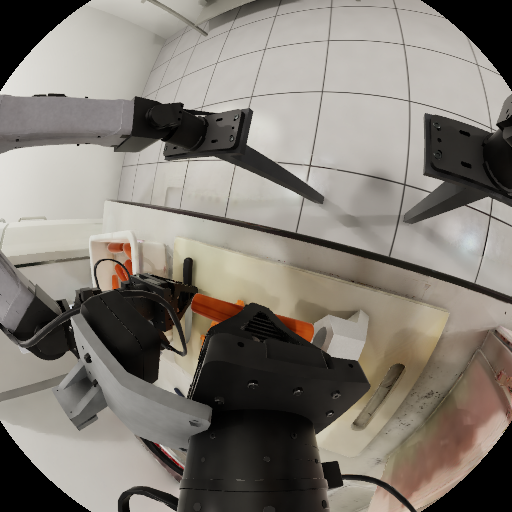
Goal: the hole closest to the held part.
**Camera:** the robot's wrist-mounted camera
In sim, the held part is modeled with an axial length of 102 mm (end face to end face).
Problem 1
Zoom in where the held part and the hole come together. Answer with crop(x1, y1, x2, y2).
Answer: crop(200, 220, 390, 410)
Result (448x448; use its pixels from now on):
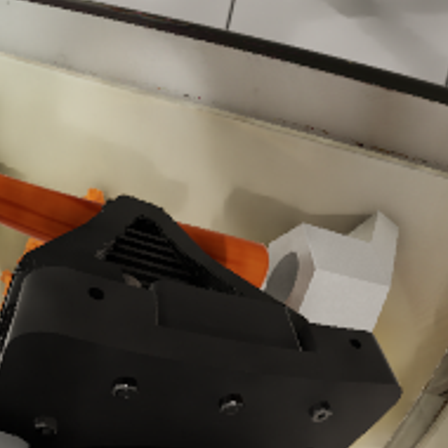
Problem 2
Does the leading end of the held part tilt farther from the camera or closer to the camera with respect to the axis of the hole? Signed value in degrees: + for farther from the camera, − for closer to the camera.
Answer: 1
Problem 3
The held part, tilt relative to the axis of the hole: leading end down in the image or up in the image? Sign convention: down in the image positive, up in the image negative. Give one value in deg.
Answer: -1
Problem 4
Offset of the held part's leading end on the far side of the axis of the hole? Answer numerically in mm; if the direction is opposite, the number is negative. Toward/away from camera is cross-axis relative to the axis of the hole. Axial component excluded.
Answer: -12.5
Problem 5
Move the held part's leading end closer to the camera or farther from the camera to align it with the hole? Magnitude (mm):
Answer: Farther, 12.5 mm
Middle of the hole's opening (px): [279, 285]
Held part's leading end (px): [256, 279]
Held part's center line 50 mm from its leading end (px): [126, 242]
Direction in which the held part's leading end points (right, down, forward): [0.94, 0.34, 0.09]
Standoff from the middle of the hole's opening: 16.0 mm
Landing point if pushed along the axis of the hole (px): [293, 288]
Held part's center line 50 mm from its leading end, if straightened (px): [126, 240]
